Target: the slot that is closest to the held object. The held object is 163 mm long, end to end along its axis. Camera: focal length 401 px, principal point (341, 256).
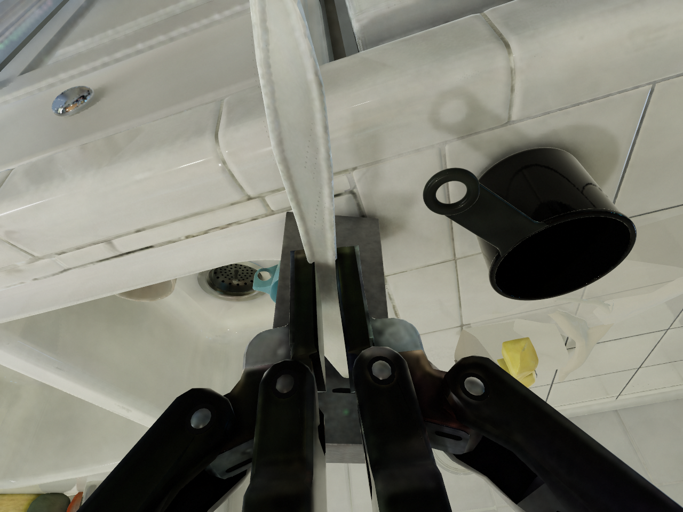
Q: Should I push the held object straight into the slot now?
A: No. Swing the held object's back end 10° to the right and 4° further from the camera, pivoting on its leading end. Move the held object 5.4 mm nearer to the camera. Then push it straight in.
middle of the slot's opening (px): (344, 390)
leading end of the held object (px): (348, 377)
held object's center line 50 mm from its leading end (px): (339, 324)
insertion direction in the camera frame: [-0.11, 0.64, 0.76]
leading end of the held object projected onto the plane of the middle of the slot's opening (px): (347, 380)
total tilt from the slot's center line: 11°
